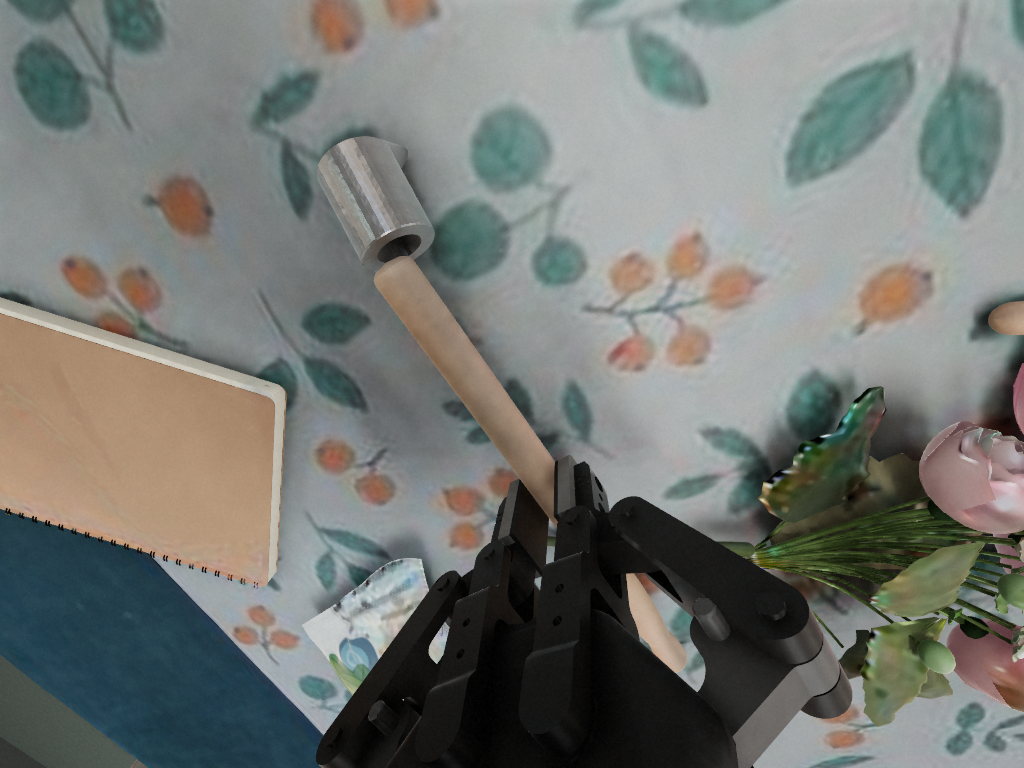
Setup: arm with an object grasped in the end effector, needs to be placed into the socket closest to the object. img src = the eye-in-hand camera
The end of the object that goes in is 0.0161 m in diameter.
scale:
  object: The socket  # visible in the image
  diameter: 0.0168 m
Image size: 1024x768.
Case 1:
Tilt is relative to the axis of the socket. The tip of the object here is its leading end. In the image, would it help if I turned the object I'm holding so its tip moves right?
Yes

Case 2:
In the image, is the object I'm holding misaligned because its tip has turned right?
No

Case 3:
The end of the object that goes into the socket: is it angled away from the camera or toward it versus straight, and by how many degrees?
Toward the camera, 19°

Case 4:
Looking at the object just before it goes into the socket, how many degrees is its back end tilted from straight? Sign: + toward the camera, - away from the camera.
-19°

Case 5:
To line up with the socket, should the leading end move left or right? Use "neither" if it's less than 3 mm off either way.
right

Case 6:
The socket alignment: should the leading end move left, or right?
right

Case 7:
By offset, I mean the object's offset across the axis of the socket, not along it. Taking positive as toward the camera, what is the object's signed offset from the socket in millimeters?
+2.0 mm

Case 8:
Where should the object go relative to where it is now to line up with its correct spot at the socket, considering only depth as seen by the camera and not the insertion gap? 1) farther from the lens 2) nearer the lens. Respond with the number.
1

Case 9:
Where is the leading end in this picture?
(386, 262)

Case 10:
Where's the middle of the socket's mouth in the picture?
(399, 249)

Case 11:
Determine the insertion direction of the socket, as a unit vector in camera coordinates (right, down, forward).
[-0.48, -0.88, 0.05]

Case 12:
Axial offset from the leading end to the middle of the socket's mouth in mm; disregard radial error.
3.2 mm

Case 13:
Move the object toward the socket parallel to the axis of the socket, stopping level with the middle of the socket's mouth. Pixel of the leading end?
(382, 254)

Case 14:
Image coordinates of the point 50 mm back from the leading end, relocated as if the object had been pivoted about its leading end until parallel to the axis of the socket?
(454, 388)
